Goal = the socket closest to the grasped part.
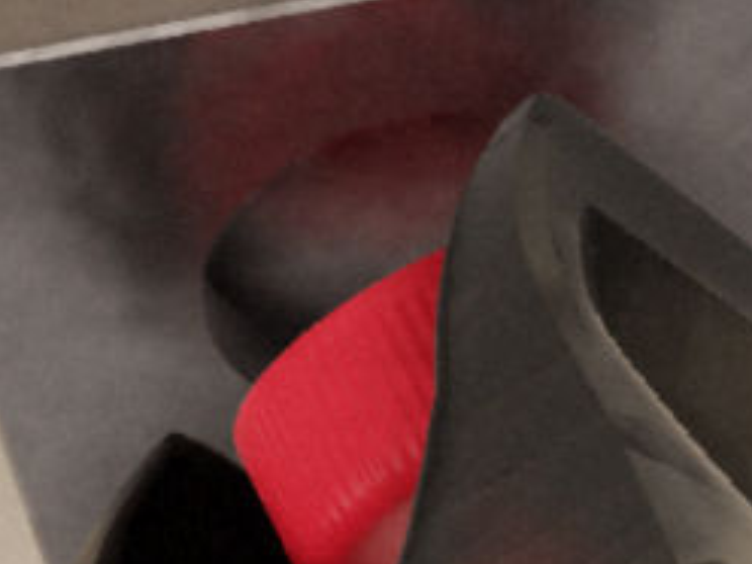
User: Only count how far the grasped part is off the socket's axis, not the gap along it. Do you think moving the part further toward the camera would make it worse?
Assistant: Yes

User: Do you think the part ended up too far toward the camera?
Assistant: Yes

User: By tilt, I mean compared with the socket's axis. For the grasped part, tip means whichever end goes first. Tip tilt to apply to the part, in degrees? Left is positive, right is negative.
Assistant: -13°

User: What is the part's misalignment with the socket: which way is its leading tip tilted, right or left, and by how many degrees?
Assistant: Left, 13 degrees

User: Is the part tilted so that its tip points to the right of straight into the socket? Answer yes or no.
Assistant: no

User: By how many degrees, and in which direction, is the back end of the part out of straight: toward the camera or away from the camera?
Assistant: 19°, away from the camera
